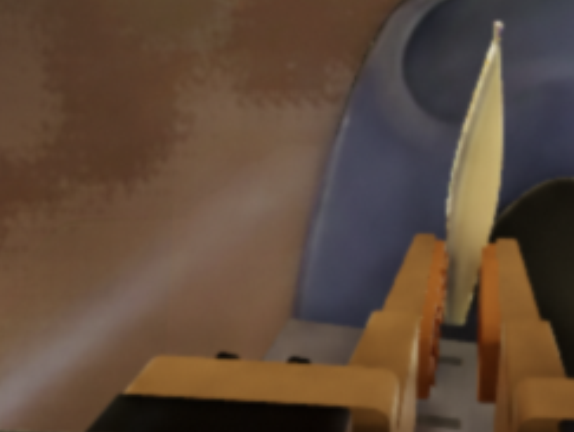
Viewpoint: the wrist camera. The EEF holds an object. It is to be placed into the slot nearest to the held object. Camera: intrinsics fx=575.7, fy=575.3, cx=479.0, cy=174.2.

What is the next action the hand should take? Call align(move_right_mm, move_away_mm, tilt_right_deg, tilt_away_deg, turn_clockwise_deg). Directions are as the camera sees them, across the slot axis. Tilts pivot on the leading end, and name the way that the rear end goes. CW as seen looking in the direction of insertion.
align(-0.9, -0.1, 0, 17, 7)
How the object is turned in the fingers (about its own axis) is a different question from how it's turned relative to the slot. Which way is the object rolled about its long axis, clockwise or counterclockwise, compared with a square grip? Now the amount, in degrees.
Unclear from this view: probably between 19 deg clockwise and 13 deg counterclockwise. A closer look or another angle would help.
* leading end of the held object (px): (454, 322)
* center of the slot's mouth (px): (445, 359)
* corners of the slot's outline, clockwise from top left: (427, 353), (464, 358), (463, 366), (425, 361)
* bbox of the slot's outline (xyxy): [425, 353, 464, 366]
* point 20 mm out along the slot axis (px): (457, 280)
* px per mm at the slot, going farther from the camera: 2.3
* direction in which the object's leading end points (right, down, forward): [-0.13, 0.86, 0.49]
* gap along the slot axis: 9.6 mm
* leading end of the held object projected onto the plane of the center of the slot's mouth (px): (448, 360)
